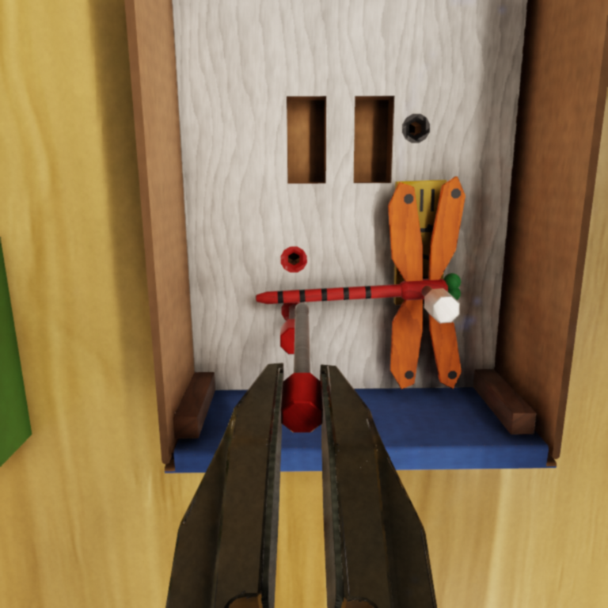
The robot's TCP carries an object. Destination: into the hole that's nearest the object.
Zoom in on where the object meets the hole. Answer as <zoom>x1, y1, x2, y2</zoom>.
<zoom>250, 240, 390, 380</zoom>
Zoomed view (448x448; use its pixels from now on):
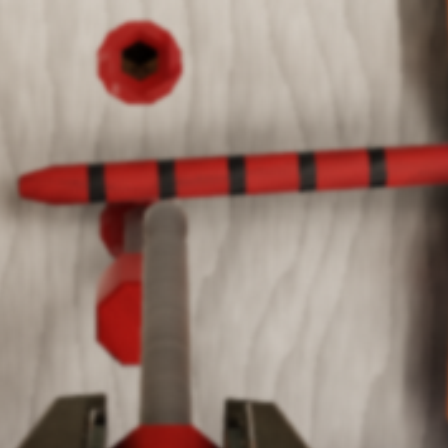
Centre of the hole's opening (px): (139, 63)
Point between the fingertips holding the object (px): (165, 414)
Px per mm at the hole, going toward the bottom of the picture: 8.4
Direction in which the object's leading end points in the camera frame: [0.00, -0.48, 0.88]
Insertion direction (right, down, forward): [-0.02, -0.25, 0.97]
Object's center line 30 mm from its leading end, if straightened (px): (170, 306)

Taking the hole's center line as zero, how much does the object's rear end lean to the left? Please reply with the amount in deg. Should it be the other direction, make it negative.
1

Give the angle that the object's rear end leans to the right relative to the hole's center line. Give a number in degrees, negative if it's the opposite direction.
-1

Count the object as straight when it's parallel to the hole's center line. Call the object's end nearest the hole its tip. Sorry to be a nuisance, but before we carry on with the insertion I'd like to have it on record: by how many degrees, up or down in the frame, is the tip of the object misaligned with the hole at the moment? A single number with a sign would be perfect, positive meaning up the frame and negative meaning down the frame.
+14°

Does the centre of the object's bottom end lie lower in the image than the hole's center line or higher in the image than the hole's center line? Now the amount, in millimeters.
Lower, 5.4 mm
